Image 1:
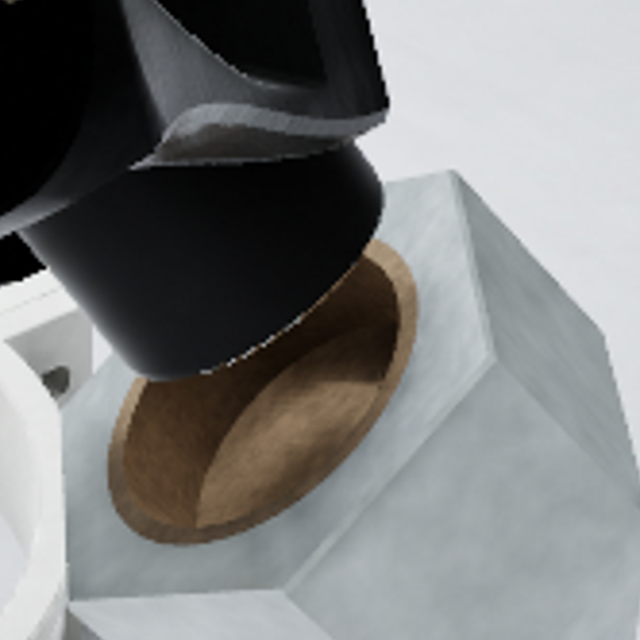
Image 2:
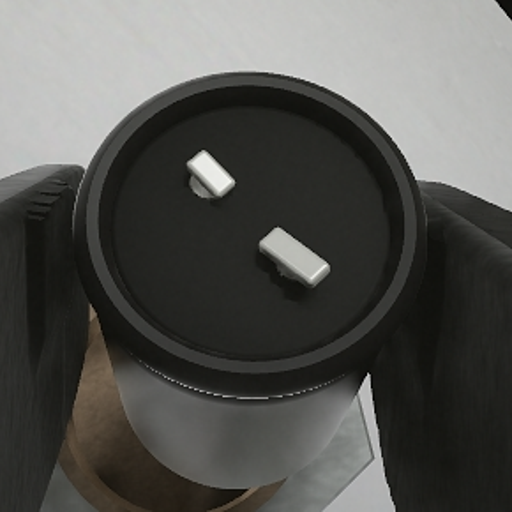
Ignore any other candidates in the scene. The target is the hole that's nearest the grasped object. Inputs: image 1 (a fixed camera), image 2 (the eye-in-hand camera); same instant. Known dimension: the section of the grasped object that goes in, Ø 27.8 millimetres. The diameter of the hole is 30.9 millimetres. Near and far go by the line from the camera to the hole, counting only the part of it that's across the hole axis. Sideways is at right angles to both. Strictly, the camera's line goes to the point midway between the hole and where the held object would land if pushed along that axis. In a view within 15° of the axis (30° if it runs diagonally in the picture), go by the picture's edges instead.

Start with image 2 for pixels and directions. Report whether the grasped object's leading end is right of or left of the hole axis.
right
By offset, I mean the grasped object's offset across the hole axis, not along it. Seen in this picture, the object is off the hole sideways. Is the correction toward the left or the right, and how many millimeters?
Toward the left, 6.9 mm
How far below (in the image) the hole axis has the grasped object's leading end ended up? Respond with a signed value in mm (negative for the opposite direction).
-2.0
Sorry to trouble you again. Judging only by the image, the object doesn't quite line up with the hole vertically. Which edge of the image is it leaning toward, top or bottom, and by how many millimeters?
Top, 2.0 mm
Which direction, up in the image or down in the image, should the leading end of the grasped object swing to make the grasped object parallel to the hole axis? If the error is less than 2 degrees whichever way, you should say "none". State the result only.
up
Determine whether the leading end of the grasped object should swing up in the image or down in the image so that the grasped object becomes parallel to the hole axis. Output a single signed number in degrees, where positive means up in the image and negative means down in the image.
12
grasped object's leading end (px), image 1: (257, 279)
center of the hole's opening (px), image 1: (257, 386)
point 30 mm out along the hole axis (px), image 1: (50, 184)
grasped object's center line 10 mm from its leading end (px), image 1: (193, 195)
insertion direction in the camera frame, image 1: [0.66, 0.56, 0.50]
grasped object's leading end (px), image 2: (235, 374)
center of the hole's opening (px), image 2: (179, 395)
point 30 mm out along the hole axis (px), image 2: (171, 376)
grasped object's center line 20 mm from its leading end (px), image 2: (241, 317)
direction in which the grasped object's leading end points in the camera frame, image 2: [-0.04, 0.46, 0.89]
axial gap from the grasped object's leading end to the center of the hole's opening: 9.8 mm
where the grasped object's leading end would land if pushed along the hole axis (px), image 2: (232, 380)
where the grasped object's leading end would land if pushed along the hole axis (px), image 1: (321, 343)
